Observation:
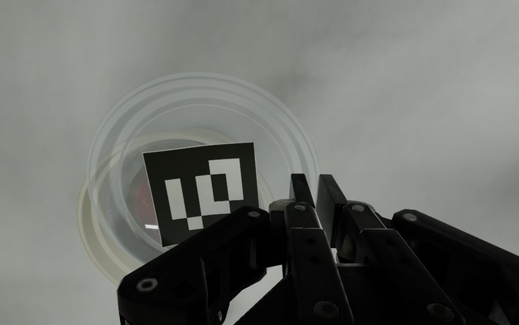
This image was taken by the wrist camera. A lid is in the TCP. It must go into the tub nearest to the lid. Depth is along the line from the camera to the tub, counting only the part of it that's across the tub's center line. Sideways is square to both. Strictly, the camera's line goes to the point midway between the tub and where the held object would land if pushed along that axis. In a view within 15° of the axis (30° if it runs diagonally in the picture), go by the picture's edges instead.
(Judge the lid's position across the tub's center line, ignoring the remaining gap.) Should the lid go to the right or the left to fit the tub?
It should go to the left.
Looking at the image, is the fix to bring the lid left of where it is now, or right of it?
The fix is to bring it left.
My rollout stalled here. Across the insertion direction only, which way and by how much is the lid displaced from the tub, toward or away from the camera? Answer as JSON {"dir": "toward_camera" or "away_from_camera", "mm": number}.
{"dir": "toward_camera", "mm": 33}
